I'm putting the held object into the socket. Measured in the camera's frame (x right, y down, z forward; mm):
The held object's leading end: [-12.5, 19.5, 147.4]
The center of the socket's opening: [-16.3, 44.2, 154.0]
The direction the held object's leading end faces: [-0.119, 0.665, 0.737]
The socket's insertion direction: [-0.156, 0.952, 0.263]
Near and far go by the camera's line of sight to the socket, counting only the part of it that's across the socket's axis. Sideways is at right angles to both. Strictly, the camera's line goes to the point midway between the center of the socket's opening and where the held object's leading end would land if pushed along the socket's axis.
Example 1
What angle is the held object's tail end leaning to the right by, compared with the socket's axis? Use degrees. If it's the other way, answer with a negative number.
-1.5
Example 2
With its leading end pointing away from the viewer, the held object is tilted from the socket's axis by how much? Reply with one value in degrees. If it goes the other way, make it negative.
32.2
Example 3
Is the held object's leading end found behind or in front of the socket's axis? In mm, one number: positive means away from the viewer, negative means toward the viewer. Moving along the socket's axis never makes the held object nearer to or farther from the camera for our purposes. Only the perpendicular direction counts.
0
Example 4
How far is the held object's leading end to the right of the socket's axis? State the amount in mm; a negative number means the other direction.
0
